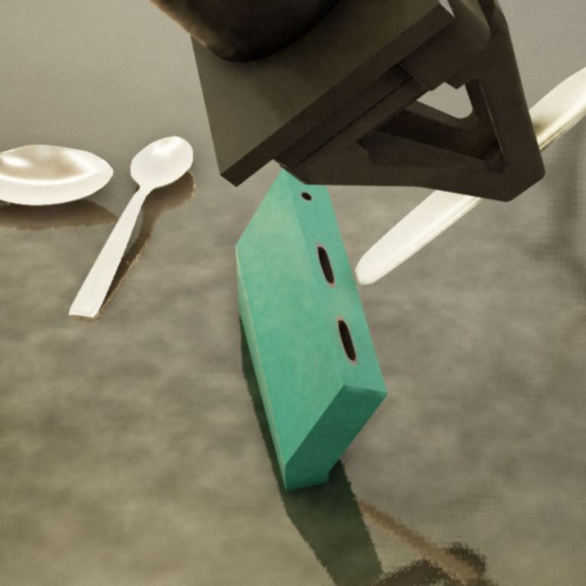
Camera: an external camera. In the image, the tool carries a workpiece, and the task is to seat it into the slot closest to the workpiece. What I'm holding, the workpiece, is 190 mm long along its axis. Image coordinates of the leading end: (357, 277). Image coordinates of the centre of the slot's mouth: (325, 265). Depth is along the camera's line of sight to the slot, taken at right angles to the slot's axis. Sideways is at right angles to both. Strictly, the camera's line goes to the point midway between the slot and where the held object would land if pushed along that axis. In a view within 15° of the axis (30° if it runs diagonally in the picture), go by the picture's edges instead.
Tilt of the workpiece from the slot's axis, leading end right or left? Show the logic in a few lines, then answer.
Leading end at (357, 277)
50 mm back along its center line: (483, 176)
If it were straight, that would be at (439, 158)
The difference has a component of 47.9 px right
At about 3.49 px/mm, that's 47.9 / 3.49 = 13.7 mm
Its back end leans asin(13.7 / 50) = 16° that way, so its leading end points left
Final answer: Left
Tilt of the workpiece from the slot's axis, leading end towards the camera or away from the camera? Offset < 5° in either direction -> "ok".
Towards
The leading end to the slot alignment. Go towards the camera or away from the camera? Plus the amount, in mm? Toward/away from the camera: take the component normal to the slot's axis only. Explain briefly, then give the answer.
Leading end at (357, 277), slot at (325, 265)
Gap along the axis ≈ 2.9 mm
Pushed straight in, it lands at (352, 284)
Its miss has a component of 0.7 px towards the camera
Scale that way ≈ 1.89 px/mm
Offset = 0.7 / 1.89 = 0.4 mm
Final answer: 0.4 mm away
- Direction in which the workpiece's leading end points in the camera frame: [-0.72, 0.58, 0.37]
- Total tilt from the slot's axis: 21°
